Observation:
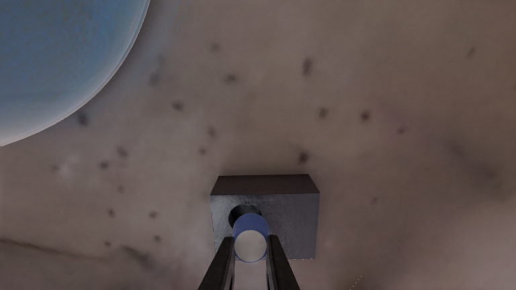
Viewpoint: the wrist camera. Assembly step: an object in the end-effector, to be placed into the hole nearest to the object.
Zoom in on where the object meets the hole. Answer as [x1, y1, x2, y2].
[200, 170, 300, 270]
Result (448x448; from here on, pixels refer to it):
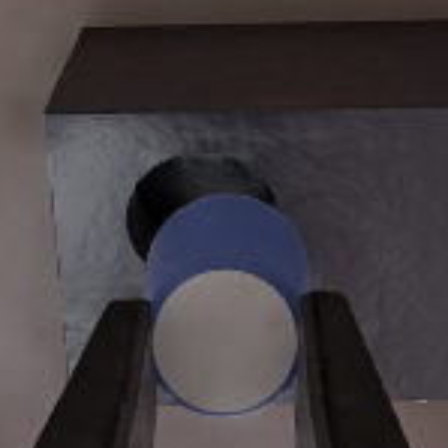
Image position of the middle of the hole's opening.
(202, 220)
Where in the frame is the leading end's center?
(227, 273)
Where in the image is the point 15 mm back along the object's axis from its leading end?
(225, 338)
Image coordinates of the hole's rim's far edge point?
(198, 286)
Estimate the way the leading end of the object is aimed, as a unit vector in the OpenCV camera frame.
[-0.02, -0.02, 1.00]
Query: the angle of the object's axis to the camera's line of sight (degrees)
25°
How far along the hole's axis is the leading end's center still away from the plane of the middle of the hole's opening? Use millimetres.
13.3 mm
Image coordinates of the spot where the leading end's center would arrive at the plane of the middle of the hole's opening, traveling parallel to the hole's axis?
(230, 207)
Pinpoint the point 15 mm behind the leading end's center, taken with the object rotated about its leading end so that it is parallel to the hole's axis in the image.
(222, 370)
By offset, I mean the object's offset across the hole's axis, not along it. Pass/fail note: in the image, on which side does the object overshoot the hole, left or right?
Right
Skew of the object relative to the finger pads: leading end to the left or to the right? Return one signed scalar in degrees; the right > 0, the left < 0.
0
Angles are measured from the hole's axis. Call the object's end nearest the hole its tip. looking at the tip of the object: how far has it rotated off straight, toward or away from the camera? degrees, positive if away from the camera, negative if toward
+14°
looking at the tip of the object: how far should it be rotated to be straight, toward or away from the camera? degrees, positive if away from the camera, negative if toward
-14°
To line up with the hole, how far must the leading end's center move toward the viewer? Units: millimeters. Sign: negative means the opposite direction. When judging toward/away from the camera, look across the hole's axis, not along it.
-2.3
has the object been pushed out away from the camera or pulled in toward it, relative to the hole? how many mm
pulled in toward the camera, 2.3 mm
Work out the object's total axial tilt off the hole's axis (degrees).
14°
